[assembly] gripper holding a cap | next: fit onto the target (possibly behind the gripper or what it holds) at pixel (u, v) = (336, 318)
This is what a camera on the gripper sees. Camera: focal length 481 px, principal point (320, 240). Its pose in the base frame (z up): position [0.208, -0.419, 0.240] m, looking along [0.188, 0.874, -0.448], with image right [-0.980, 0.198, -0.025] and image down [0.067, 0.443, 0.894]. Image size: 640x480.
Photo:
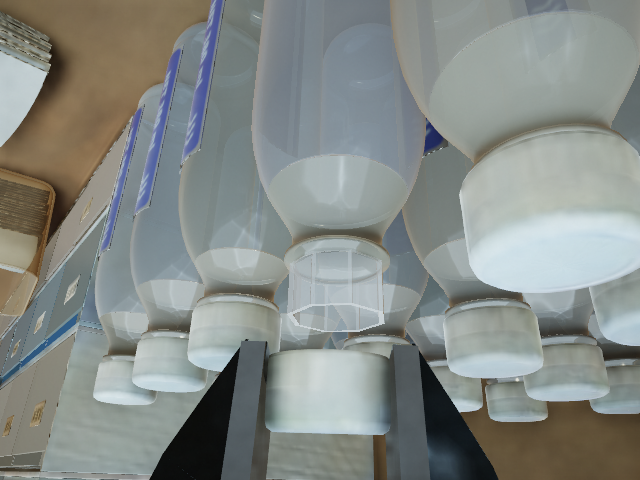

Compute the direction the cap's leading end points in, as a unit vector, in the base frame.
[-0.02, -0.08, -1.00]
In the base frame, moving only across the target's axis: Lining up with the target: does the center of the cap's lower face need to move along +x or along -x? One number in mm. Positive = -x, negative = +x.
2.4
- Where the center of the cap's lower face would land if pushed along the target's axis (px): (329, 321)
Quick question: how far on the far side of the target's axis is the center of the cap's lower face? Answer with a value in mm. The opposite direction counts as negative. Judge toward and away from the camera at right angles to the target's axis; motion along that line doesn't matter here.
2.7
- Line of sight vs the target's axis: 72.7°
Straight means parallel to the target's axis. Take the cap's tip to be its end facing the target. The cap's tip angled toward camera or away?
toward
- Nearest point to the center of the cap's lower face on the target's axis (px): (336, 356)
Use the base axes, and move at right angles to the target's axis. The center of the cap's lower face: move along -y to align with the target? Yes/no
Yes
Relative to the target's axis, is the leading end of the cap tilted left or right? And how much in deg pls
Right, 0.1°
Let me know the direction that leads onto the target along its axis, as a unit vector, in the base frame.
[0.00, 0.00, -1.00]
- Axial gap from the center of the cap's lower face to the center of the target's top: 10.2 mm
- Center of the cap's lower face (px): (328, 359)
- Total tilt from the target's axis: 4.6°
